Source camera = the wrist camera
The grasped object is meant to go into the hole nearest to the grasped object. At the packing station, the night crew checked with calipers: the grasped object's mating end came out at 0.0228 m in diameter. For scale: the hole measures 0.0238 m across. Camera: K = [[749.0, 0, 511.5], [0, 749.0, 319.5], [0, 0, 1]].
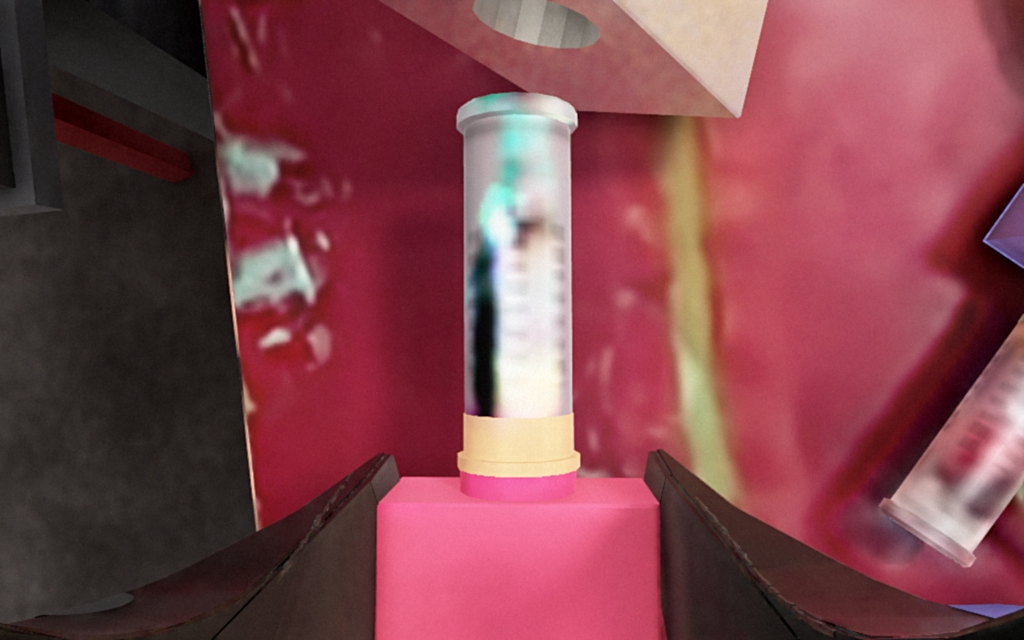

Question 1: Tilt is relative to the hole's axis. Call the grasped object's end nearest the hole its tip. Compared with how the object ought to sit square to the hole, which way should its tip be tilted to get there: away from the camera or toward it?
Toward it
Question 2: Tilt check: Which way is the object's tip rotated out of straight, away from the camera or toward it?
The tip is rotated 5° away from the camera.
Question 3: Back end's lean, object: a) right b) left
a
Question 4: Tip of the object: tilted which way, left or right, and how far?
13° to the left
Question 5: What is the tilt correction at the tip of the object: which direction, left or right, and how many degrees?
Right, 13°
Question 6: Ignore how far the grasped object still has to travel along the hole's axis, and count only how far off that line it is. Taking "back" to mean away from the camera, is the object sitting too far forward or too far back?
too far back
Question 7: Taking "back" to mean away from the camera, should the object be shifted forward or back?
forward
